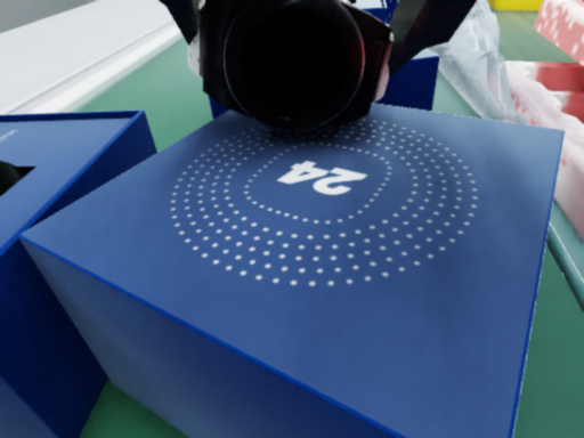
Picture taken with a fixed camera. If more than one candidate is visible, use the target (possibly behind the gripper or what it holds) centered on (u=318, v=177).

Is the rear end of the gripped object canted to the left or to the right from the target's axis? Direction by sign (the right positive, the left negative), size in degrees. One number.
+13
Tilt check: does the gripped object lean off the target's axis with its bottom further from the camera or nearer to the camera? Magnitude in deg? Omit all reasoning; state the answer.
Nearer, 1°
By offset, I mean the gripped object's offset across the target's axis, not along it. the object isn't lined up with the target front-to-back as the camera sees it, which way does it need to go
forward, toward the camera
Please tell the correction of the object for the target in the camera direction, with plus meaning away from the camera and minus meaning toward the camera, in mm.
-21.8 mm
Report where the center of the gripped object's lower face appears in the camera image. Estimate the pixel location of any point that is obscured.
(284, 128)
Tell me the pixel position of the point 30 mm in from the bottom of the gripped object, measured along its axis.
(298, 36)
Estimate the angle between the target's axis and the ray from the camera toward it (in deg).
59°
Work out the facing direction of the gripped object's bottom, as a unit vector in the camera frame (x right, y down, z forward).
[-0.15, 0.80, 0.58]
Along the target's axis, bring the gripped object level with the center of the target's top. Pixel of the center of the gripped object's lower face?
(285, 147)
